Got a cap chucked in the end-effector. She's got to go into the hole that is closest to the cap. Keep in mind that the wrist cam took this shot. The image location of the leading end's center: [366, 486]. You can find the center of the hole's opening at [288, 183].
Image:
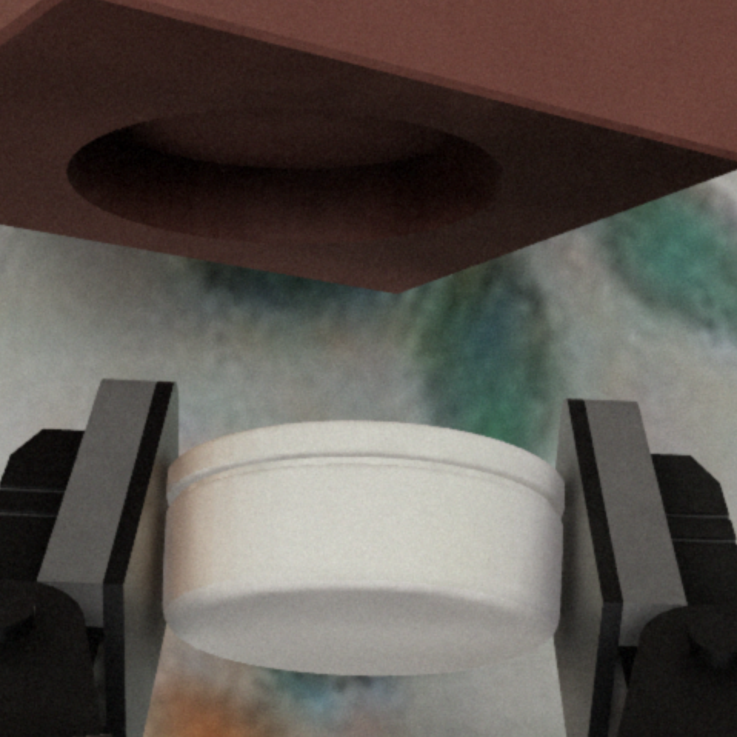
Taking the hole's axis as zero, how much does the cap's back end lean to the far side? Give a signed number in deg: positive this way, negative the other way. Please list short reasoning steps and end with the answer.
Leading end at [366, 486]
10 mm back along its center line: [362, 589]
If it were straight, that would be at [365, 592]
The difference has a component of 1.8 px to the near side
At about 1.19 px/mm, that's 1.8 / 1.19 = 1.5 mm
Its back end leans asin(1.5 / 10) = 9° that way, so its leading end points to the far side
Answer: -9

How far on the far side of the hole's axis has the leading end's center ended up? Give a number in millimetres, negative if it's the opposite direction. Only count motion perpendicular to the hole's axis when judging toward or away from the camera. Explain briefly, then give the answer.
Leading end at [366, 486], hole at [288, 183]
Gap along the axis ≈ 30.9 mm
Pushed straight in, it lands at [366, 172]
Its miss has a component of 11.6 px to the near side
Scale that way ≈ 3.15 px/mm
Offset = 11.6 / 3.15 = 3.7 mm
Answer: -3.7

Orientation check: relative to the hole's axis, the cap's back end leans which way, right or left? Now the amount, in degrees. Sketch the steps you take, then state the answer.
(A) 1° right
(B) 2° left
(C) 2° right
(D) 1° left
Leading end at [366, 486]
10 mm back along its center line: [362, 589]
If it were straight, that would be at [365, 592]
The difference has a component of 3.4 px left
At about 10.84 px/mm, that's 3.4 / 10.84 = 0.3 mm
Its back end leans asin(0.3 / 10) = 2° that way, so its leading end points right
Answer: B

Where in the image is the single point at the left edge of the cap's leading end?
[164, 479]

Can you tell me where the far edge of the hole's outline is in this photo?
[291, 243]

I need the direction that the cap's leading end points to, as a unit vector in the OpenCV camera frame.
[0.01, -0.93, 0.38]

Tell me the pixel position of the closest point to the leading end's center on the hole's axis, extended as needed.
[285, 492]
